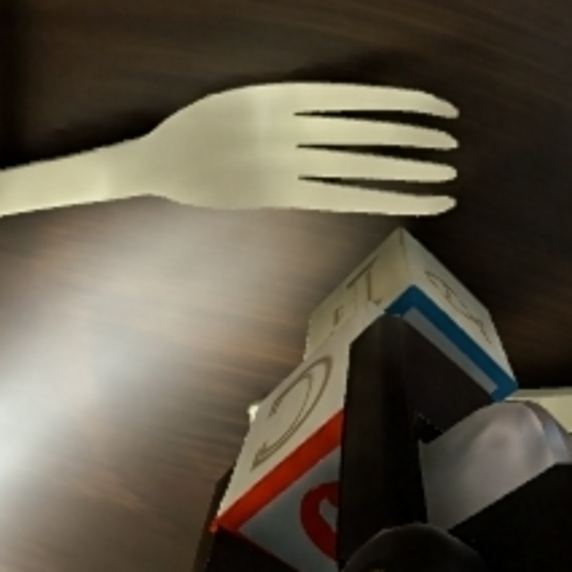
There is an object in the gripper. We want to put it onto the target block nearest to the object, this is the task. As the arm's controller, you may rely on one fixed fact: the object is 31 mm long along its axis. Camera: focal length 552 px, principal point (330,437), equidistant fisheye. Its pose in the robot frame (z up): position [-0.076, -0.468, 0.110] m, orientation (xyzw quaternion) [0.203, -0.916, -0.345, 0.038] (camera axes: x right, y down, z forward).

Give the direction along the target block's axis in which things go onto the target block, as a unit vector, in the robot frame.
[0.00, 0.00, -1.00]
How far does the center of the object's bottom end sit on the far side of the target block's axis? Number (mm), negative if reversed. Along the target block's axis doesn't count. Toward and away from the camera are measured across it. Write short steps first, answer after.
Leading end at (374,409), target block at (410,391)
Gap along the axis ≈ 3.4 mm
Pushed straight on, it lands at (374,397)
Its miss has a component of 4.9 px farther from the camera
Scale that way ≈ 4.62 px/mm
Offset = 4.9 / 4.62 = 1.1 mm
So: 1.1
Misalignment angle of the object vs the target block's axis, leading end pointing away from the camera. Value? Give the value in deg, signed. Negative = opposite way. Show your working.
Leading end at (374,409)
10 mm back along its center line: (370,444)
If it were straight, that would be at (373,447)
The difference has a component of 3.4 px closer to the camera
At about 4.81 px/mm, that's 3.4 / 4.81 = 0.7 mm
Its back end leans asin(0.7 / 10) = 4° that way, so its leading end points farther from the camera
So: 4
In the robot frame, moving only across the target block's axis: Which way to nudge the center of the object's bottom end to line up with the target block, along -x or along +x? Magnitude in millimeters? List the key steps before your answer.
Move right ≈ 6.3 mm, along [-0.88, -0.48, 0.00]
Move farther from the camera ≈ -1.1 mm, along [-0.48, 0.88, 0.00]
x: 6.3 × -0.88 + -1.1 × -0.48 = -5.0 mm
So: -x, 5.0 mm
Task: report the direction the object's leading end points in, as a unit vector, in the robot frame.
[-0.08, 0.04, -1.00]
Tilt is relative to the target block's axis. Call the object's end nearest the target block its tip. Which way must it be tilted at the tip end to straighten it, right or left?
left
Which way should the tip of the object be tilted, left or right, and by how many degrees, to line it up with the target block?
Left, 3 degrees
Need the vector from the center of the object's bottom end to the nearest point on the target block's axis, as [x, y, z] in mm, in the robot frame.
[-5.0, -4.0, 0.0]
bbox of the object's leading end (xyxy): [257, 297, 493, 497]
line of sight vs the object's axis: 34°
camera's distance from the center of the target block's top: 9.7 cm
